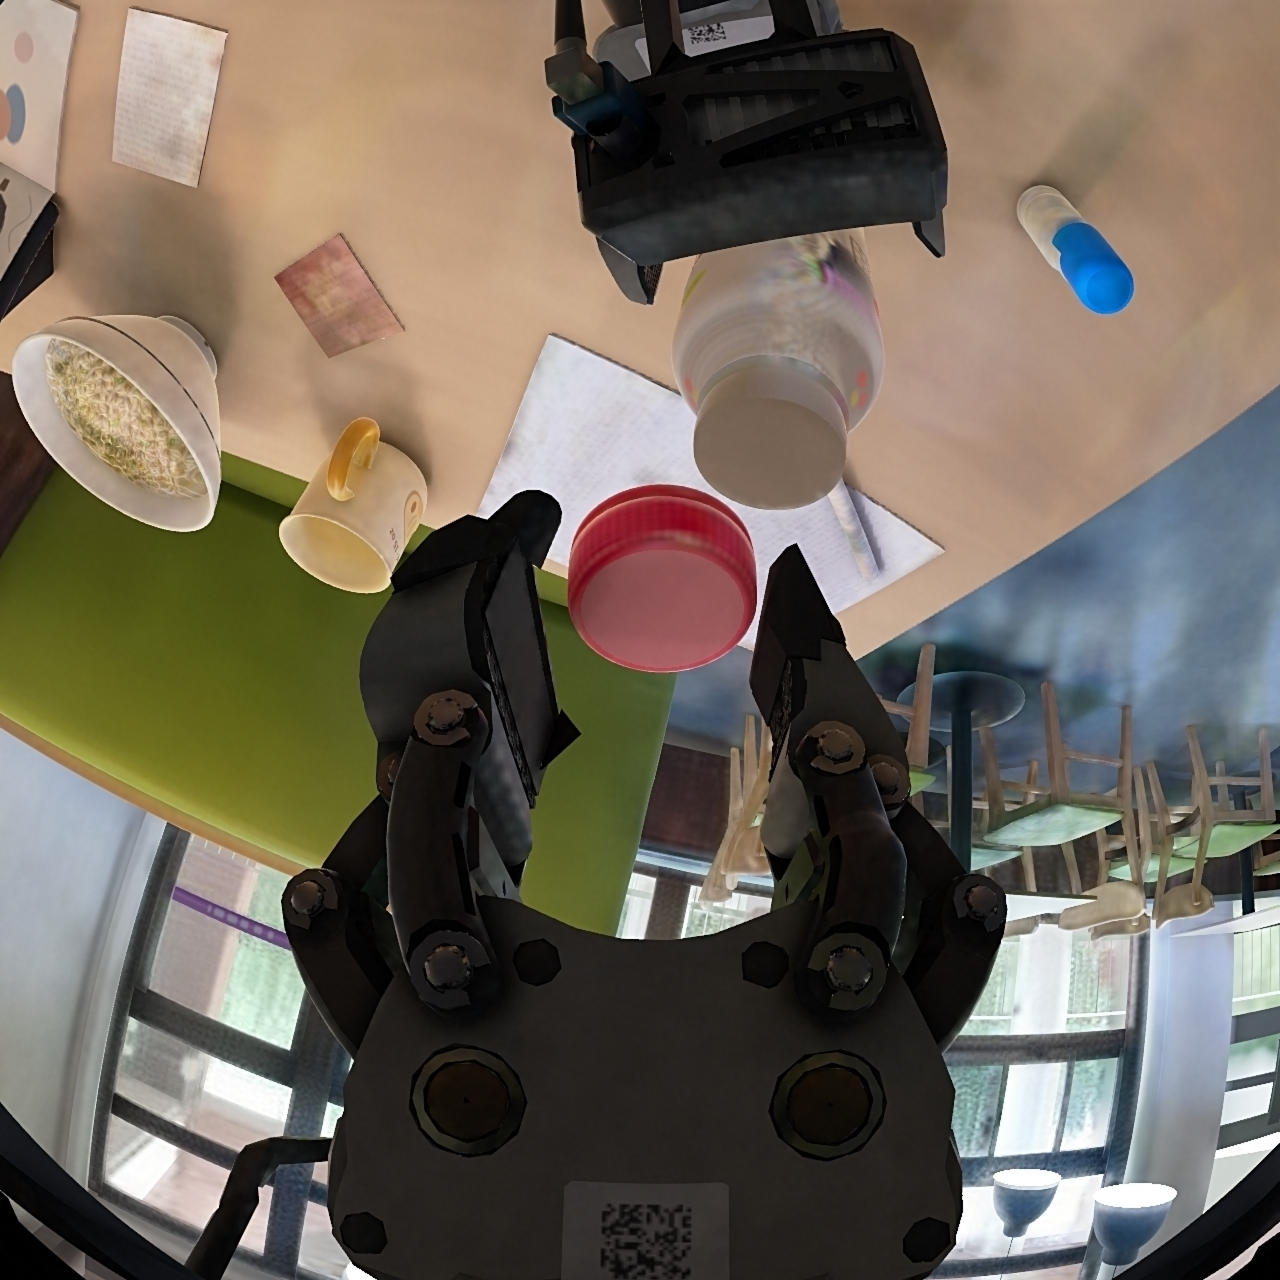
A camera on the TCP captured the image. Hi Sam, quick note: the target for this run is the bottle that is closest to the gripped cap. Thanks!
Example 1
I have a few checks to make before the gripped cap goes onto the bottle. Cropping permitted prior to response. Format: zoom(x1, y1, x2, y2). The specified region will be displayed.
zoom(480, 240, 970, 730)
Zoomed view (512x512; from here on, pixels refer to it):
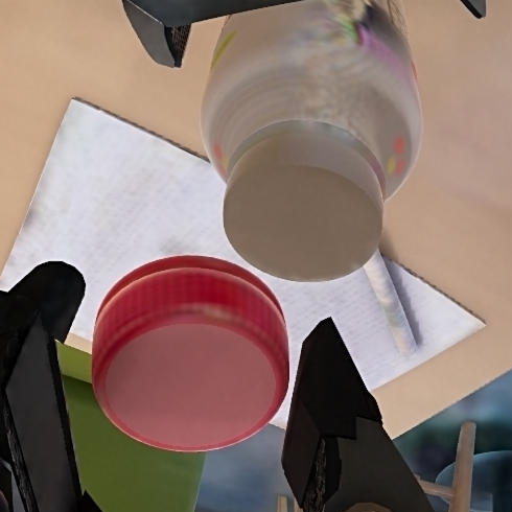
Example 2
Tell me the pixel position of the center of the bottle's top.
(301, 228)
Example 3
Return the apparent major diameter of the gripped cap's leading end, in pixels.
190
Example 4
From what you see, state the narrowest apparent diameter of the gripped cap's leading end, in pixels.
148
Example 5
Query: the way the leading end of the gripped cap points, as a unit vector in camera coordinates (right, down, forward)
[0.02, -0.72, 0.69]
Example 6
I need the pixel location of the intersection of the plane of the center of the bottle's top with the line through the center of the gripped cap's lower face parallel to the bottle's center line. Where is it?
(211, 241)
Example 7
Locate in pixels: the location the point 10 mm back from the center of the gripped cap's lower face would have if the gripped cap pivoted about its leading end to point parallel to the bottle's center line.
(181, 372)
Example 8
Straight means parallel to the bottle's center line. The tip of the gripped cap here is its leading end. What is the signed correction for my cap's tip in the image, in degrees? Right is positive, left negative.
9.5°
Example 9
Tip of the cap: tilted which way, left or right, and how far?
9.5° to the left
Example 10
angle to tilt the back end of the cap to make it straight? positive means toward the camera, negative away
-14.5°
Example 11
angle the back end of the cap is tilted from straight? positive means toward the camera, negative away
+14.5°
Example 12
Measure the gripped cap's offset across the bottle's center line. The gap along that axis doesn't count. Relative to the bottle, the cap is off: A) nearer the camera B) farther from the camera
B
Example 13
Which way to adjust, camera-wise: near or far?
Near.
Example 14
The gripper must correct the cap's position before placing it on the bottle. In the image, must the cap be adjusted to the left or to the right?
To the right
